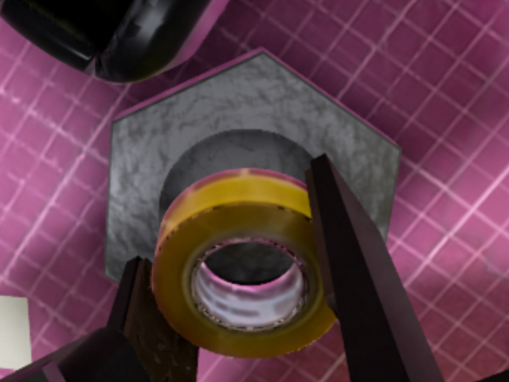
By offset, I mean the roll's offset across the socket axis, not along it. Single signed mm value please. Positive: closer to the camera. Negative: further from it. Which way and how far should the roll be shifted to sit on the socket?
4

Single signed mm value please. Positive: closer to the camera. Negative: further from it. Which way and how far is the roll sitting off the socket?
-4

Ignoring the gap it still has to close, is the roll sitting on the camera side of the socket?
No

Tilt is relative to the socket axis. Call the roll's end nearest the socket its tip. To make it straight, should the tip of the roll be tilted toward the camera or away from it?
The tip should be tilted 14.1° away from the camera.

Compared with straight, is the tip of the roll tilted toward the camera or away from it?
The tip is tilted 14.1° toward the camera.

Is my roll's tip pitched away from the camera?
No.
